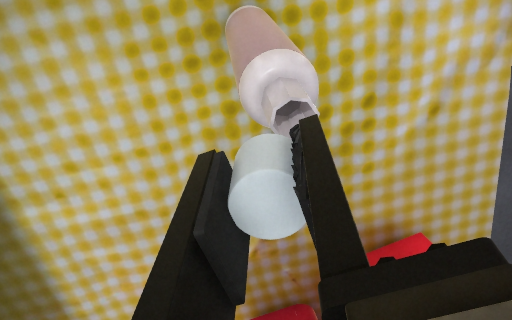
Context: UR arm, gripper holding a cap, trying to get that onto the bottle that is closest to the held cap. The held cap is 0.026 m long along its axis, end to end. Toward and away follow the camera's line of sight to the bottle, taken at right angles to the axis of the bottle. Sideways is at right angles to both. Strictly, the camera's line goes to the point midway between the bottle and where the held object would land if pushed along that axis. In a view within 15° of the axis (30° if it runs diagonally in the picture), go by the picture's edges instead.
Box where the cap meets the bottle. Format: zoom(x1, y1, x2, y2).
zoom(160, 30, 380, 250)
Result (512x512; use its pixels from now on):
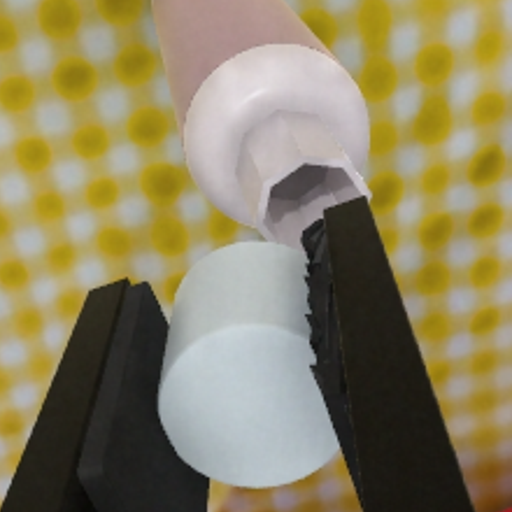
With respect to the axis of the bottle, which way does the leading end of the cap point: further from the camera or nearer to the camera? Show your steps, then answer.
Leading end at (256, 316)
20 mm back along its center line: (255, 387)
If it were straight, that would be at (280, 394)
The difference has a component of 13.8 px nearer to the camera
At about 5.88 px/mm, that's 13.8 / 5.88 = 2.3 mm
Its rear end leans asin(2.3 / 20) = 7° that way, so its leading end points further from the camera
So: Further
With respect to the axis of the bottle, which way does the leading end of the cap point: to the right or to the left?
Right
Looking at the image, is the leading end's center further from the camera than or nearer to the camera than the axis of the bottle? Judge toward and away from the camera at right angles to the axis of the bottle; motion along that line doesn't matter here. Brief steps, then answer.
Leading end at (256, 316), bottle at (313, 209)
Gap along the axis ≈ 22.2 mm
Pushed straight on, it lands at (235, 249)
Its miss has a component of 7.7 px further from the camera
Scale that way ≈ 5.1 px/mm
Offset = 7.7 / 5.1 = 1.5 mm
So: Further
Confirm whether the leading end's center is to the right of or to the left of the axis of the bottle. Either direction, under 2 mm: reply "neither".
Left
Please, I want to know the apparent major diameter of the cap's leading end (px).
168 px
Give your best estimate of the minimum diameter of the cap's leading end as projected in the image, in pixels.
147 px
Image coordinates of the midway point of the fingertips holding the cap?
(257, 327)
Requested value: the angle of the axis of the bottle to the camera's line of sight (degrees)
29 degrees
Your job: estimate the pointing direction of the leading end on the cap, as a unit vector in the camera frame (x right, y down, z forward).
[0.03, -0.47, 0.88]
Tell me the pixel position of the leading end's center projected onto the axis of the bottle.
(344, 272)
